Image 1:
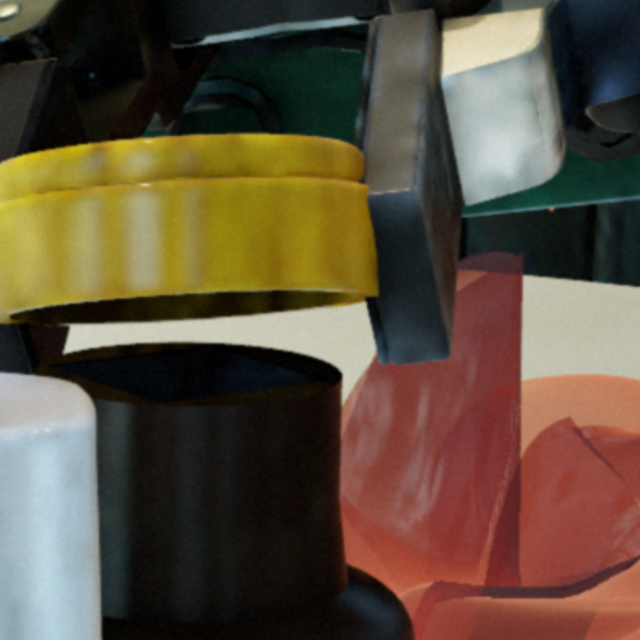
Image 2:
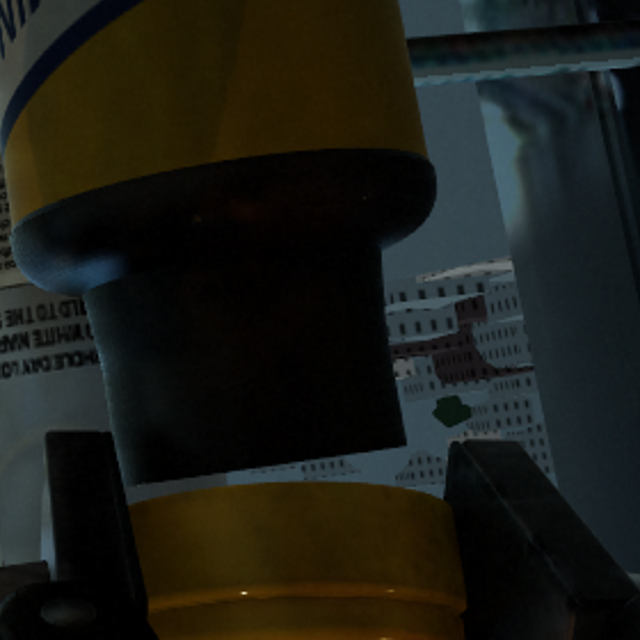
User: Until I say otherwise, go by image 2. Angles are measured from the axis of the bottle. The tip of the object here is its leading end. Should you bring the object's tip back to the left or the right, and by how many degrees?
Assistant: The left, 4°

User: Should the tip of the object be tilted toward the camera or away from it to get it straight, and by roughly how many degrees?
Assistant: Toward the camera, 15°

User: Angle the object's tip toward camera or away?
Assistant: toward

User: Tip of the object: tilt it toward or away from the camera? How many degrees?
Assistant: Toward, 15°
